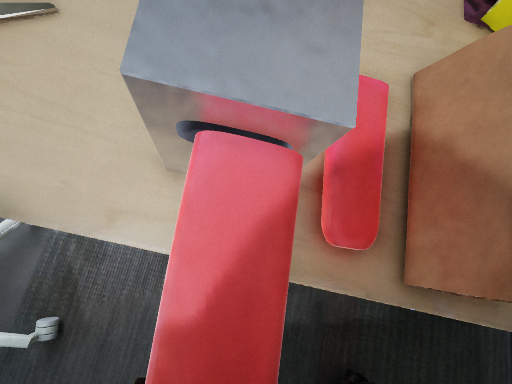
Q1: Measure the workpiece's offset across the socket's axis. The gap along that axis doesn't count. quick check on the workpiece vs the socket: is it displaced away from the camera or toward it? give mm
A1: toward the camera, 2.8 mm
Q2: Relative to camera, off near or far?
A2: Near
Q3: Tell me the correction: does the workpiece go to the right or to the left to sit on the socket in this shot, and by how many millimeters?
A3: To the left, 6.3 millimeters
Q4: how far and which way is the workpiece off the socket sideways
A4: 6.3 mm right
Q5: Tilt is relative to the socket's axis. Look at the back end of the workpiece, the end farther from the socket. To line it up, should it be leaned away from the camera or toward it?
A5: Away
